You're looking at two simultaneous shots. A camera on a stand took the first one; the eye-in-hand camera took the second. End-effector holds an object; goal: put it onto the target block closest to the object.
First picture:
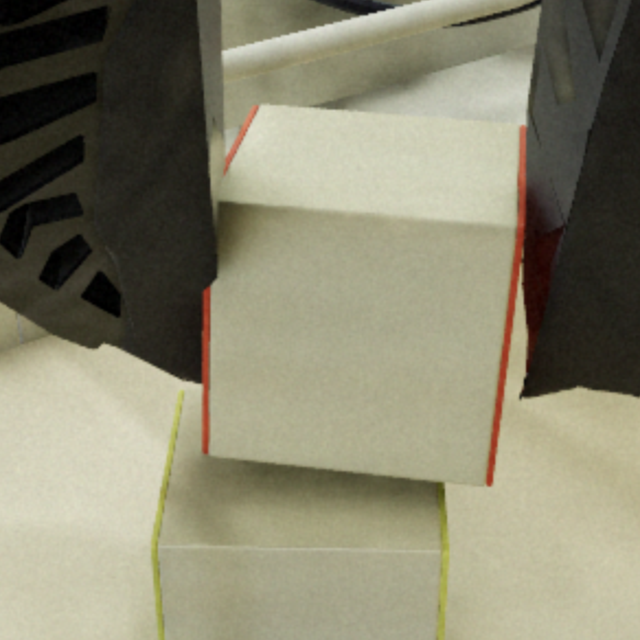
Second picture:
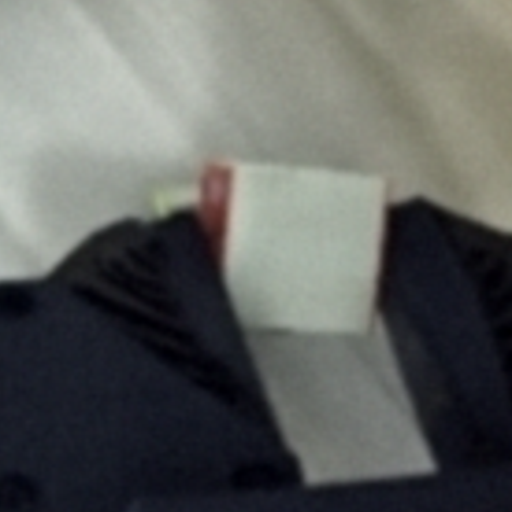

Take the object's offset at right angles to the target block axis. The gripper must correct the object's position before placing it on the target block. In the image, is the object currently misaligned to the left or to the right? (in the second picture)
To the right
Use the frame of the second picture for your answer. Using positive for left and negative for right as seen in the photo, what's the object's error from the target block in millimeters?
-5.9 mm
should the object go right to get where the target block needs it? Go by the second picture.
no
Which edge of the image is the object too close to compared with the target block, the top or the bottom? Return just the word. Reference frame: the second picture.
top
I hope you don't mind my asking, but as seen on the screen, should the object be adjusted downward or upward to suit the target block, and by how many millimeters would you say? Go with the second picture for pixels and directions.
Downward, 7.6 mm
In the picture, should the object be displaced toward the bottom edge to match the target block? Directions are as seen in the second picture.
Yes
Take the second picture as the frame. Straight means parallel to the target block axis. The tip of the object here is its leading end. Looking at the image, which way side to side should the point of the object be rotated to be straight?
Right
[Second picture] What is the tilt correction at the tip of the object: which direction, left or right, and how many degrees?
Right, 3°
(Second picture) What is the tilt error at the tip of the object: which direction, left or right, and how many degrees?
Left, 3°
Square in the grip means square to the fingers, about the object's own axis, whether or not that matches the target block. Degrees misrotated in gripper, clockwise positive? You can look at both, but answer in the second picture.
+6°
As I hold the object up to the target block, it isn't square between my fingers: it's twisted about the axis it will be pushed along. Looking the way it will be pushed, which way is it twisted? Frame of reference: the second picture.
Clockwise
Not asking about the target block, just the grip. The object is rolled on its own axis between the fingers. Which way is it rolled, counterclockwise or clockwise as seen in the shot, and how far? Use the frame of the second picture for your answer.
Clockwise, 6°
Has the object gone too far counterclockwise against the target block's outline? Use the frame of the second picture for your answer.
No
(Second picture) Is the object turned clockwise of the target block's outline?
Yes.
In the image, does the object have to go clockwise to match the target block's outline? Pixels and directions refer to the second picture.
No.
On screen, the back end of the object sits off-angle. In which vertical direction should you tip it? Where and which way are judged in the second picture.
Down
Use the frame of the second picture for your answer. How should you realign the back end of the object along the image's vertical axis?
Tilt it down
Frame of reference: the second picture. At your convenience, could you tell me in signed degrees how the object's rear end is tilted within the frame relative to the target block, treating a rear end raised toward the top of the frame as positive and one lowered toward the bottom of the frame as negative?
+4°
